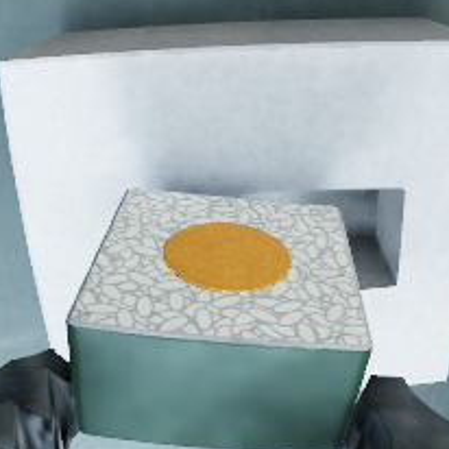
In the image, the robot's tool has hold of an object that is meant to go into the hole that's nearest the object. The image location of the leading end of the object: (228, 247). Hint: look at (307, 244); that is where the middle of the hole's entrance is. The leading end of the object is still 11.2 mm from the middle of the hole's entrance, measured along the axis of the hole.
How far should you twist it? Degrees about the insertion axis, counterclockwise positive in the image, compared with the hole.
+7.4

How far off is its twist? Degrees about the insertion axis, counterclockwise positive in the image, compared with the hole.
-7.4

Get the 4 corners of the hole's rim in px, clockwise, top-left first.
(205, 194), (405, 185), (397, 287), (212, 297)

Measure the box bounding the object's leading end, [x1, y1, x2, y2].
[126, 185, 339, 300]

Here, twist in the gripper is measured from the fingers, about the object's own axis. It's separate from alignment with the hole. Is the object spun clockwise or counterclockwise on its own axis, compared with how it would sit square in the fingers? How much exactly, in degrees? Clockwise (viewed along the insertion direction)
Counterclockwise, 2.1°

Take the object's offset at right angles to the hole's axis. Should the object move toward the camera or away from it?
away

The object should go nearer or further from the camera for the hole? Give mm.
Further, 7.2 mm.

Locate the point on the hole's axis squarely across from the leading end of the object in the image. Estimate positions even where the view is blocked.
(313, 272)

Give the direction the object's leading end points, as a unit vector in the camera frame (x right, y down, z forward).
[0.05, -0.37, 0.93]

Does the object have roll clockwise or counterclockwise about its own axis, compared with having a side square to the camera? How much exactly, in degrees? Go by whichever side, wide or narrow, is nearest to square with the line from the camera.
Clockwise, 0.8°

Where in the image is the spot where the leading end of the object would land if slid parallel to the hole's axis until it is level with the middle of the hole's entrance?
(229, 220)

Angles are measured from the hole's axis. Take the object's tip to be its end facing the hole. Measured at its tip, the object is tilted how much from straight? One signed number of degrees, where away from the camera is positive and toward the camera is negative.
-3.6°

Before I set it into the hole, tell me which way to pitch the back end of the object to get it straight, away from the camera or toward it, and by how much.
Toward the camera by 3.6°

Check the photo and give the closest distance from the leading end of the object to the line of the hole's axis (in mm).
16.6 mm
